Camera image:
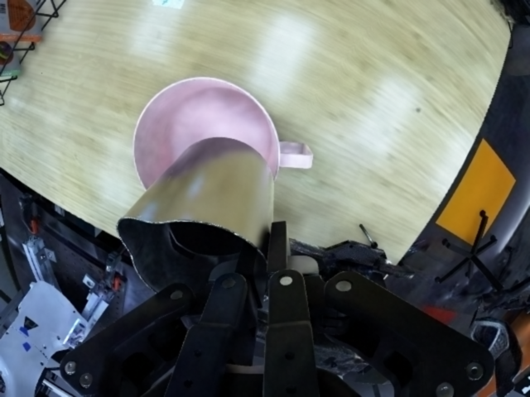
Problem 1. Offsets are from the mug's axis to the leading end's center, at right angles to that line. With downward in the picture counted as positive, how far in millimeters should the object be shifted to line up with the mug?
-17 mm
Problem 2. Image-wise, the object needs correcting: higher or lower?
Higher
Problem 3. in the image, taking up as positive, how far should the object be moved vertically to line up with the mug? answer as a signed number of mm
+17 mm
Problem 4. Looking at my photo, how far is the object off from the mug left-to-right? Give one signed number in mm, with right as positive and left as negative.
+20 mm
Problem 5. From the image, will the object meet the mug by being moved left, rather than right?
Yes
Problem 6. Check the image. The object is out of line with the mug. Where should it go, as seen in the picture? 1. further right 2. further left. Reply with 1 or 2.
2
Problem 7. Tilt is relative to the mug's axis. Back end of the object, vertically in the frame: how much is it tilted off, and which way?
9°, down
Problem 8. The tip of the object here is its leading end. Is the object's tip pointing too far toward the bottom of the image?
No
